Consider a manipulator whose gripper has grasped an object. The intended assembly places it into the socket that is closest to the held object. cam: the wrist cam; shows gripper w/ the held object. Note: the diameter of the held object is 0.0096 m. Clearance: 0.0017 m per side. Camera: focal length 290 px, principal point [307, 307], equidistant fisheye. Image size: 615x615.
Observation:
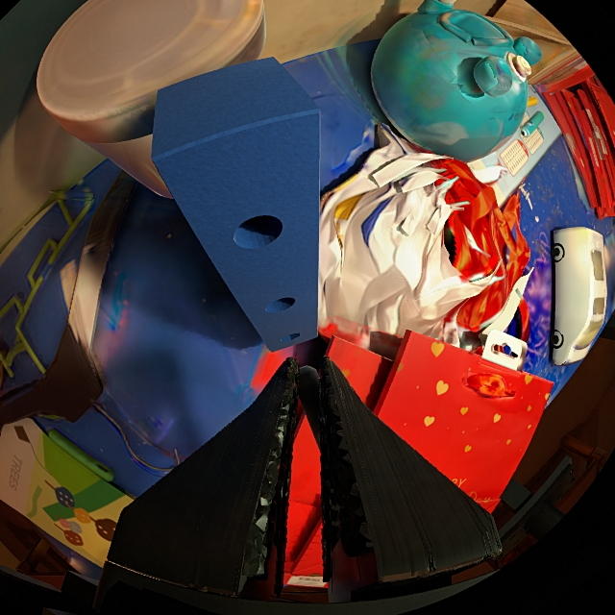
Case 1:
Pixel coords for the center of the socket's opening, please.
[280, 305]
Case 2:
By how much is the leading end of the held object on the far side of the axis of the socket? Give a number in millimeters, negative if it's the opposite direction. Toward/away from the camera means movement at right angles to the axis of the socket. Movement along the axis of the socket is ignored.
-4.3
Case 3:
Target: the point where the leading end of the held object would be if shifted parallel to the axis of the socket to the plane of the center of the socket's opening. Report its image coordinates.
[278, 301]
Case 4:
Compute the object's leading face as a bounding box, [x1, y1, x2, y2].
[291, 364, 311, 371]
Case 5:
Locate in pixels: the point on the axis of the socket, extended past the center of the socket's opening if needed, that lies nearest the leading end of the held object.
[302, 369]
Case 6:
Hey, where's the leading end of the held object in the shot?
[301, 367]
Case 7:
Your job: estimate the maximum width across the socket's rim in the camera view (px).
32 px
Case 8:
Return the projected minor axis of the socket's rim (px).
12 px
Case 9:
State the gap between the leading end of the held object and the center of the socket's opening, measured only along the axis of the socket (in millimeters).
28.3 mm
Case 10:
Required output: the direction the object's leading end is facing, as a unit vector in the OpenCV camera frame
[-0.34, -0.94, 0.09]
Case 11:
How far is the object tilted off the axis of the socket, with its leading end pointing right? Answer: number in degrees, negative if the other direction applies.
-0.6
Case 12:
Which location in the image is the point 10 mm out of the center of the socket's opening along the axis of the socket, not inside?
[287, 327]
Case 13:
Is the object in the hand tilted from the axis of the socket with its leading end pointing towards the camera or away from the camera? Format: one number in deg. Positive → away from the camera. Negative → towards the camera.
-14.9
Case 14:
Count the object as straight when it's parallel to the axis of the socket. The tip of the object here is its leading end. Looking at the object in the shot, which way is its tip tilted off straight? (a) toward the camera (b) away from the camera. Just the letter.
a
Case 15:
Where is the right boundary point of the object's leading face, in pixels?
[311, 364]
